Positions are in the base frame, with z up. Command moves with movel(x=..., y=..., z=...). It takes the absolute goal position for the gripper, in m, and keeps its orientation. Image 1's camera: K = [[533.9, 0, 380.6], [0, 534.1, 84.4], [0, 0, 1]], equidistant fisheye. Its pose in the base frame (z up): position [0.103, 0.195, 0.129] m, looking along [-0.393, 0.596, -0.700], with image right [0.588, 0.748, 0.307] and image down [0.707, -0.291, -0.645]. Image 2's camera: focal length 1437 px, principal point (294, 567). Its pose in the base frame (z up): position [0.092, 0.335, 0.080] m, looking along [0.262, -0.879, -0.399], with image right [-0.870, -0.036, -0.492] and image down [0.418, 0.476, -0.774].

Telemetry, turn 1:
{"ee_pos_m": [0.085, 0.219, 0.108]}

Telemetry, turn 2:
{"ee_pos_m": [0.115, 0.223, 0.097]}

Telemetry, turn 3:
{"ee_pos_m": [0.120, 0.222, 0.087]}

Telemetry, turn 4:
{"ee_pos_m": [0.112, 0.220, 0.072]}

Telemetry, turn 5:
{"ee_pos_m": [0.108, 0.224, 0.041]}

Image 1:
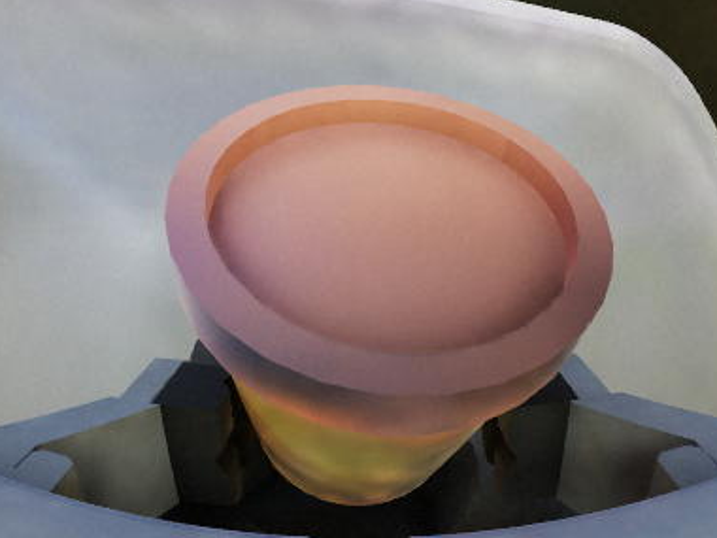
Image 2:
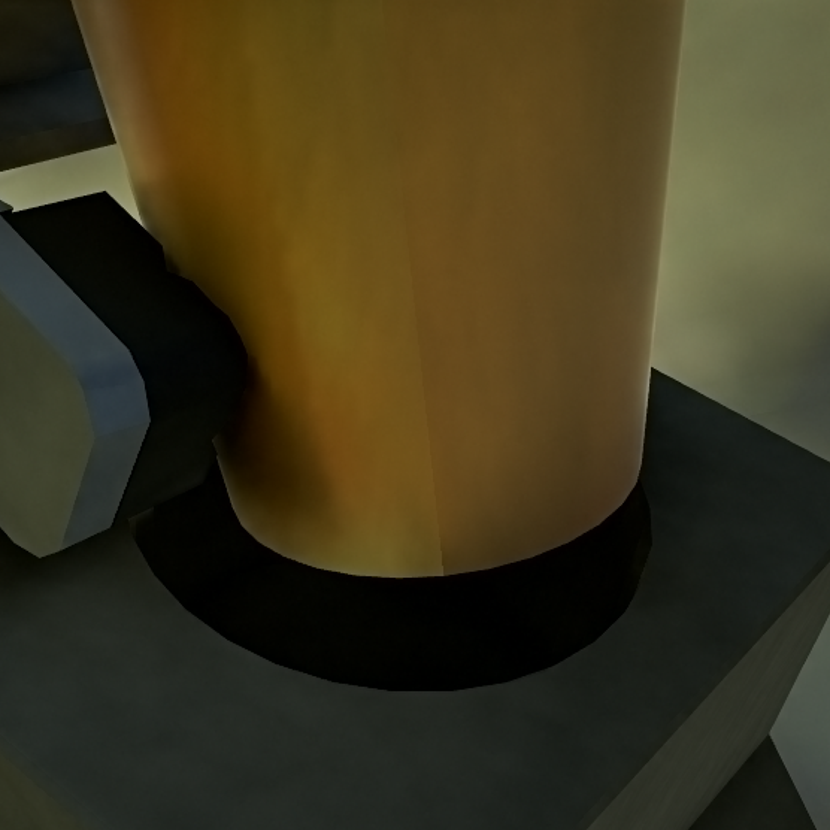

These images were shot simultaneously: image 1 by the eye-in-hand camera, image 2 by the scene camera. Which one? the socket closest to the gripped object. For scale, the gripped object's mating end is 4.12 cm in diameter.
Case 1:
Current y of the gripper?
0.224 m

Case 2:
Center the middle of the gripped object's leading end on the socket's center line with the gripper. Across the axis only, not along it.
movel(x=0.110, y=0.221, z=0.043)

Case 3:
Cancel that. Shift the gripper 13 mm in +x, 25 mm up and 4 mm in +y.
movel(x=0.121, y=0.228, z=0.066)

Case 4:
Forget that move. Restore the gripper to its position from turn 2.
movel(x=0.115, y=0.223, z=0.097)
